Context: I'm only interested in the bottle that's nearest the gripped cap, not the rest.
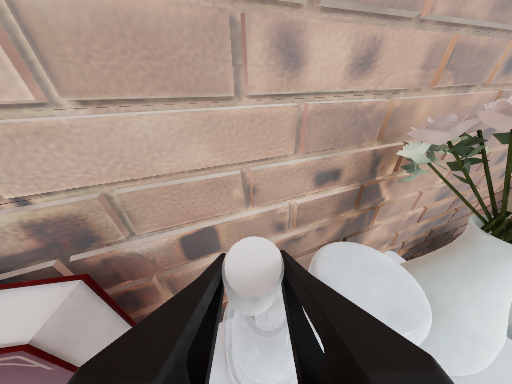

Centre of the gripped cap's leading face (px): [252, 281]
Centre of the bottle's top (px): [267, 286]
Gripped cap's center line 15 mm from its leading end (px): [252, 273]
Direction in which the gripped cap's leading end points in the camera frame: [-0.03, 0.74, 0.67]
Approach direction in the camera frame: [0.04, 0.86, 0.51]
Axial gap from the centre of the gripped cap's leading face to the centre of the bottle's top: 0.57 cm
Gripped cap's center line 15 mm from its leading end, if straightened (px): [251, 268]
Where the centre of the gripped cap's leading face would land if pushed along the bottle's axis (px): [252, 286]
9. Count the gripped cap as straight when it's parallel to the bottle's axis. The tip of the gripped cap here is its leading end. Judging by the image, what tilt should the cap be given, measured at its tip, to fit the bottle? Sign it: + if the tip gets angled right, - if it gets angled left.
4°
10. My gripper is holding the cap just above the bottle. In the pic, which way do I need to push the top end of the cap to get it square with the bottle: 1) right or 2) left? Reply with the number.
2
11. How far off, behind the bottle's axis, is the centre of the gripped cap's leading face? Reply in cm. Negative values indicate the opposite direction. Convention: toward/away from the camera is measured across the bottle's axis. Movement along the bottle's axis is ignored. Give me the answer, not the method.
0.03
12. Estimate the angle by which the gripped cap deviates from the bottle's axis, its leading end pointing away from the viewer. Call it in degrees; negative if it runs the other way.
11
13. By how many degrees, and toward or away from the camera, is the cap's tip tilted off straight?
11 degrees, away from the camera.
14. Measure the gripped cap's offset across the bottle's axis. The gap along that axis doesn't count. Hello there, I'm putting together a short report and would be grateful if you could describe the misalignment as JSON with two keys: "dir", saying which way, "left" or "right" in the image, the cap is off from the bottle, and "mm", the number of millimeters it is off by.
{"dir": "left", "mm": 10.1}
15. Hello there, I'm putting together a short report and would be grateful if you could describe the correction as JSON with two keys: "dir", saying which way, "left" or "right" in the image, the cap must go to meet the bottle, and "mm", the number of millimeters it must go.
{"dir": "right", "mm": 10.1}
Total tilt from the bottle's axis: 12°
